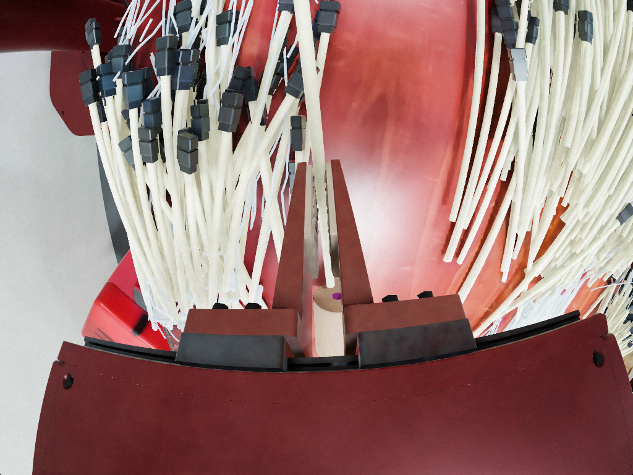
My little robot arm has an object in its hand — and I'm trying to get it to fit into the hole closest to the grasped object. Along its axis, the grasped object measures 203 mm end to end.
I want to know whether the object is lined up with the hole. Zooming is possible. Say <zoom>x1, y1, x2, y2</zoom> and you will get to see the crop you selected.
<zoom>280, 240, 380, 340</zoom>
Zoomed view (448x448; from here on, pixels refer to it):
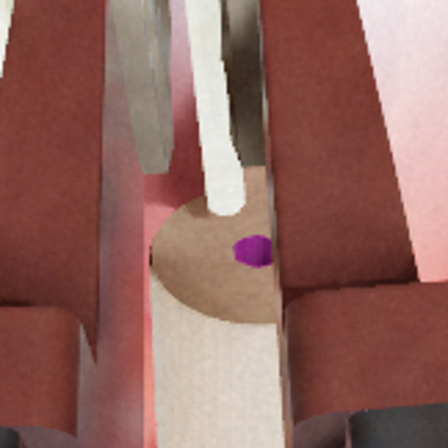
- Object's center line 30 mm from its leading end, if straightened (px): (226, 1)

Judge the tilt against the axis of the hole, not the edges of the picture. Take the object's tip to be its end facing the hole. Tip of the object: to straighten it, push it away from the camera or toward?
Toward

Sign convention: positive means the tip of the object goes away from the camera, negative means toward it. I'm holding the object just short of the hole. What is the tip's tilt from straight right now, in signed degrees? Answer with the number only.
15
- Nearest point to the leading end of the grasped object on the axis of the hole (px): (259, 201)
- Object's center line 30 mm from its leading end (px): (211, 41)
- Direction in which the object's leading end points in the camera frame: [0.09, 0.73, 0.68]

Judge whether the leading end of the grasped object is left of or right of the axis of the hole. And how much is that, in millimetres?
Left, 4.3 mm

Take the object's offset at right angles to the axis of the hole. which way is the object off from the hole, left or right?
left
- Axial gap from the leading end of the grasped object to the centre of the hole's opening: 8.6 mm
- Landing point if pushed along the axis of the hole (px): (225, 249)
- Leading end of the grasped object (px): (226, 200)
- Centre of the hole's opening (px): (257, 251)
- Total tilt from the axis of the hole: 15°
